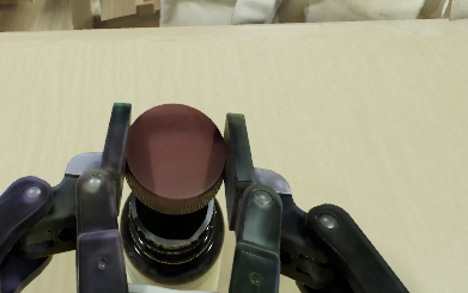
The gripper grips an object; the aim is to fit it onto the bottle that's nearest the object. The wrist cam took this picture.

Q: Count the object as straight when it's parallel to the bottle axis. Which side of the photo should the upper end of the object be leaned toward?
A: The left.
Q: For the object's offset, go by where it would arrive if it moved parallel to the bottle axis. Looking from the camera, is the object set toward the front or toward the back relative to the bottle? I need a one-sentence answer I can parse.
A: It is set toward the back.
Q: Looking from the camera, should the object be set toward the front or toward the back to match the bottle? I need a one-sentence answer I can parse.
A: It should be set toward the front.
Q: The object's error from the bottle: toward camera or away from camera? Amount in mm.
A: Away from camera, 7 mm.
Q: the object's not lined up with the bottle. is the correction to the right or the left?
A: to the left
